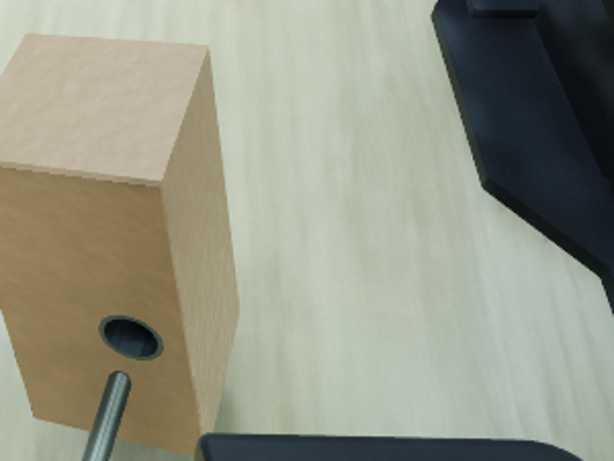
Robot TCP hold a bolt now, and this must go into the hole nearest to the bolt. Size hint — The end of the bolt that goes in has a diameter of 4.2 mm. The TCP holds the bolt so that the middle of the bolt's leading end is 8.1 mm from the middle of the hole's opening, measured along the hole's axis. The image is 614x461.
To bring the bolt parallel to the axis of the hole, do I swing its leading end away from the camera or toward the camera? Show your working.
If it were straight, the bolt would be seen about 58° from end-on
It's seen about 63° from end-on
Its rear end leans 63 - 58 = 5° away from the camera, so its leading end points toward the camera
Final answer: Away
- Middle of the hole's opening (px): (130, 338)
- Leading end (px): (121, 375)
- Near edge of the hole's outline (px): (135, 322)
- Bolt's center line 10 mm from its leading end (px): (104, 430)
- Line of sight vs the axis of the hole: 56 degrees
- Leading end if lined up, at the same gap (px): (118, 376)
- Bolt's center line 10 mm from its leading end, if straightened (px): (104, 427)
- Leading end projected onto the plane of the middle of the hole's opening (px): (133, 337)
